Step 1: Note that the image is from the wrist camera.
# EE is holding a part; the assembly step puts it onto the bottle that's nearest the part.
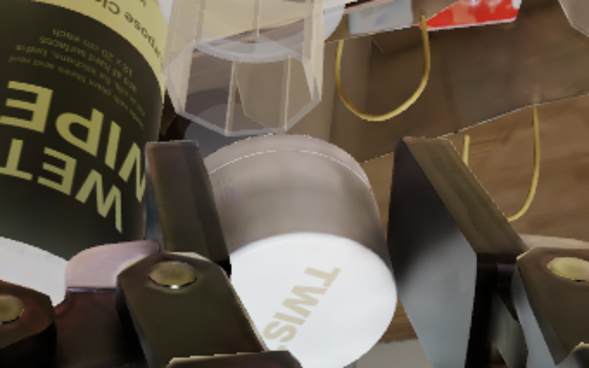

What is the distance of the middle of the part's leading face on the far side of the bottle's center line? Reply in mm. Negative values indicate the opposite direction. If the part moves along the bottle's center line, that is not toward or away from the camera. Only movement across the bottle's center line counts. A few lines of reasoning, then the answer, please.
Leading end at (269, 216), bottle at (241, 87)
Gap along the axis ≈ 23.1 mm
Pushed straight on, it lands at (277, 103)
Its miss has a component of 13.0 px away from the camera
Scale that way ≈ 3.92 px/mm
Offset = 13.0 / 3.92 = 3.3 mm
=> 3.3
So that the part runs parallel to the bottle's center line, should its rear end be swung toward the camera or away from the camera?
Away
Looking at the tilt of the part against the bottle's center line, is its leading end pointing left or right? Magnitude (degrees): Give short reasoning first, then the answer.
Leading end at (269, 216)
20 mm back along its center line: (292, 304)
If it were straight, that would be at (260, 328)
The difference has a component of 28.9 px right
At about 7.05 px/mm, that's 28.9 / 7.05 = 4.1 mm
Its rear end leans asin(4.1 / 20) = 12° that way, so its leading end points left
=> Left, 12°
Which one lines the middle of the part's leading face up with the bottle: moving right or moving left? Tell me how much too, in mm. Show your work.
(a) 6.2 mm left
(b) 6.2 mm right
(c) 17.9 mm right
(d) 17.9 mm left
Leading end at (269, 216), bottle at (241, 87)
Gap along the axis ≈ 23.1 mm
Pushed straight on, it lands at (277, 103)
Its miss has a component of 37.5 px right
Scale that way ≈ 6.05 px/mm
Offset = 37.5 / 6.05 = 6.2 mm
=> a
